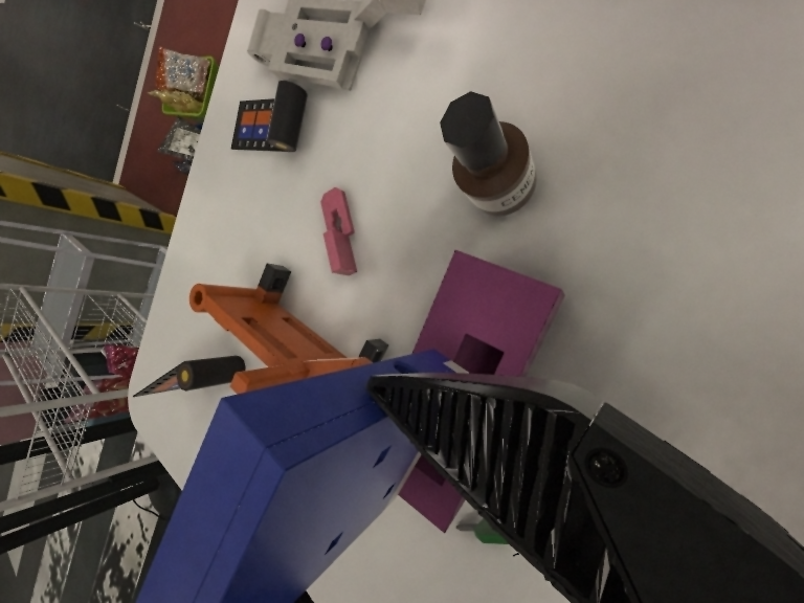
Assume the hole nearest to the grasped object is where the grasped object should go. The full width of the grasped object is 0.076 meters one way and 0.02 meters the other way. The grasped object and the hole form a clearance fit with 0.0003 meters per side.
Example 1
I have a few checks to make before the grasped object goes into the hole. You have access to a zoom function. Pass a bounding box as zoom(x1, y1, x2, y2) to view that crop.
zoom(110, 133, 580, 603)
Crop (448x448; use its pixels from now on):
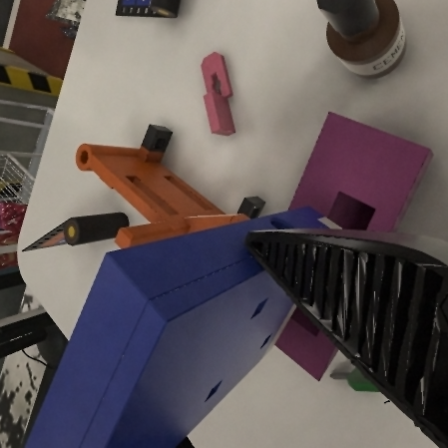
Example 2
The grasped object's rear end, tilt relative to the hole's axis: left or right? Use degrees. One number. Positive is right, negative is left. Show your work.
Leading end at (290, 278)
50 mm back along its center line: (232, 317)
If it were straight, that would be at (231, 316)
The difference has a component of 1.1 px right
At about 2.25 px/mm, that's 1.1 / 2.25 = 0.5 mm
Its rear end leans asin(0.5 / 50) = 1° that way, so its leading end points left
Answer: 1
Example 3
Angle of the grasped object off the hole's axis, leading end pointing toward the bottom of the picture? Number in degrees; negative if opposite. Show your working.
Leading end at (290, 278)
50 mm back along its center line: (232, 317)
If it were straight, that would be at (231, 316)
The difference has a component of 0.5 px toward the bottom of the picture
At about 2.74 px/mm, that's 0.5 / 2.74 = 0.2 mm
Its rear end leans asin(0.2 / 50) = 0° that way
Answer: 0
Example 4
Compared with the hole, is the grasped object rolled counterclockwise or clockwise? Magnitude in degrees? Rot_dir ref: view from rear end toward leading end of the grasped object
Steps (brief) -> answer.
Across its leading end, its midline runs from (275, 266) to (305, 291)
Matched to the hole, that would run from (274, 267) to (306, 289)
So it's rolled about 6° clockwise
Answer: Clockwise, 6 deg
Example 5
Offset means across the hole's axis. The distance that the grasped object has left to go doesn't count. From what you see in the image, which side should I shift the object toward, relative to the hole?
The right
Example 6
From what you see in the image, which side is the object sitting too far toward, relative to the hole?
The left
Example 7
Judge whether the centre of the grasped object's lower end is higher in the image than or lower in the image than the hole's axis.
Lower
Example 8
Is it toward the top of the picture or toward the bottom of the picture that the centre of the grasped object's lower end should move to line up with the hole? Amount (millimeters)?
Up, 5.8 mm
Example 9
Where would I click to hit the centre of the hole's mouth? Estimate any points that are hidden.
(327, 264)
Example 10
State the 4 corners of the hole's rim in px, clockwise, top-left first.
(339, 190), (376, 208), (316, 337), (285, 313)
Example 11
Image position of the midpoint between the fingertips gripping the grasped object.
(176, 300)
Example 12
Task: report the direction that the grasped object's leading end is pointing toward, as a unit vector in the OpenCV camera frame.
[0.46, 0.04, 0.89]
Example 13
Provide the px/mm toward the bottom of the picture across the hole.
1.9
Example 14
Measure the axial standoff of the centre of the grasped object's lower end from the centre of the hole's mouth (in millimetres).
13.7 mm
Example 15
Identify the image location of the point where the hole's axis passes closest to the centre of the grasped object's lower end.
(318, 271)
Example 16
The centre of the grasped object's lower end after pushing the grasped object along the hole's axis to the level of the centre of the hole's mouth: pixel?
(300, 271)
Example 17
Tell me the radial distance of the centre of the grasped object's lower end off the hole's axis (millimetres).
16.5 mm
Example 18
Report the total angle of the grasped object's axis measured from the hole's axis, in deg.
1 deg
